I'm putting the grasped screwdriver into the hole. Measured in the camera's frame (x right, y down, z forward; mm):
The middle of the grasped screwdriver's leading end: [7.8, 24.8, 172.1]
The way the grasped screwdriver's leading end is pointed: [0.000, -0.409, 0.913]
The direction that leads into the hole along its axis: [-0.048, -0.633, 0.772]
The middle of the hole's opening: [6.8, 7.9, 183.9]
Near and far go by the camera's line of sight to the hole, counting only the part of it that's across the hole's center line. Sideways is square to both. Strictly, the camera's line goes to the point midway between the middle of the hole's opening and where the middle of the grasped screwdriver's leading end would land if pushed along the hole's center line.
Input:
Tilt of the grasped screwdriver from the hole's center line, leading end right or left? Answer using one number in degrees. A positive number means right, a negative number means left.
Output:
1

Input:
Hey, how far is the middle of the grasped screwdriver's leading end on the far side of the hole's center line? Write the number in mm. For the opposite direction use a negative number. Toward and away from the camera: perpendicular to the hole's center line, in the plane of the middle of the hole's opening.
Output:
5.6

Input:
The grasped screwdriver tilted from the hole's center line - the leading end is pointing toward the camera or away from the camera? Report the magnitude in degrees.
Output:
Away, 15 degrees
